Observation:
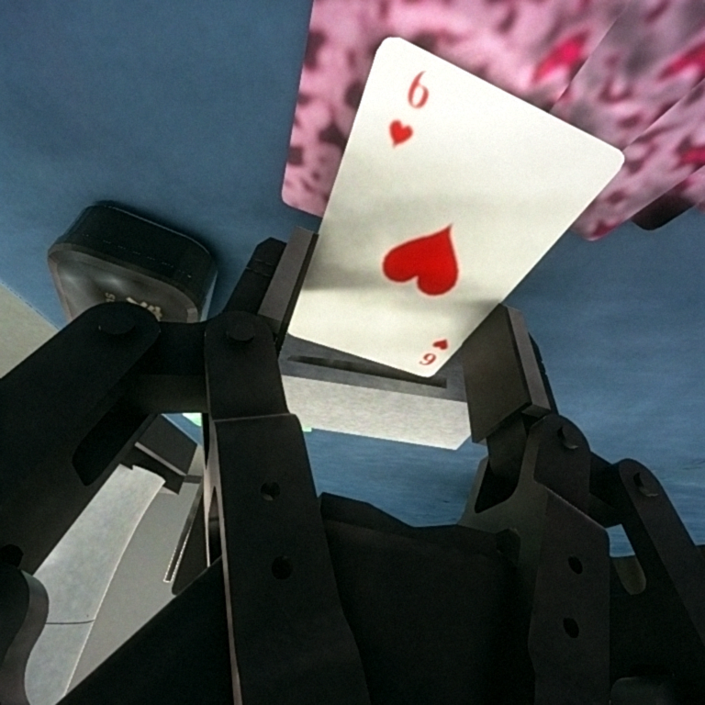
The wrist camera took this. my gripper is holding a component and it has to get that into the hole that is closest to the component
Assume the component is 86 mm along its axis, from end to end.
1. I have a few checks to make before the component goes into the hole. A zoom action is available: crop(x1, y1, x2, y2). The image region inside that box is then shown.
crop(170, 120, 610, 560)
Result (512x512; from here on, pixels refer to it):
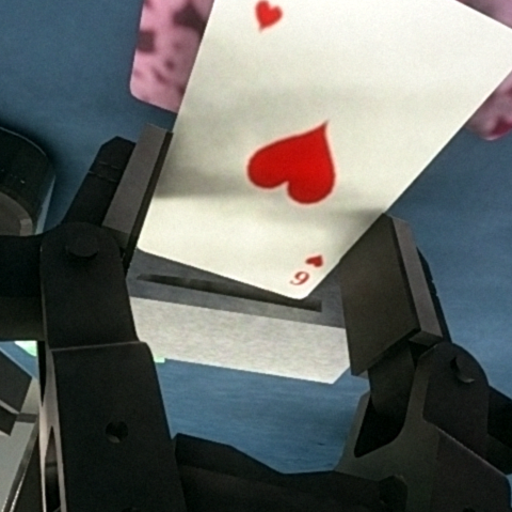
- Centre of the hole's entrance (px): (229, 289)
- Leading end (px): (221, 275)
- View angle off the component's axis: 43.4°
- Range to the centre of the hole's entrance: 14.1 cm
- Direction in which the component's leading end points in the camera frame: [-0.34, 0.60, 0.73]
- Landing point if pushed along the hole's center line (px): (219, 285)
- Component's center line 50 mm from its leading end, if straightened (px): (240, 154)

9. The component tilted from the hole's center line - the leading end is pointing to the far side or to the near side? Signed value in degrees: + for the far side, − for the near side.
-9.8

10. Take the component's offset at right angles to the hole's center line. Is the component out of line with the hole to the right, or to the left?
left

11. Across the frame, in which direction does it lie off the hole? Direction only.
left

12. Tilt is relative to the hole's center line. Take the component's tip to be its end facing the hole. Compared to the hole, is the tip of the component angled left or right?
Left.

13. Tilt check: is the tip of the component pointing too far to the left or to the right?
left

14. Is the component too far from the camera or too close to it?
Too far from the camera, by 0.7 mm.

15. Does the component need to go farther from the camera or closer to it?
Closer to the camera, by 0.7 mm.
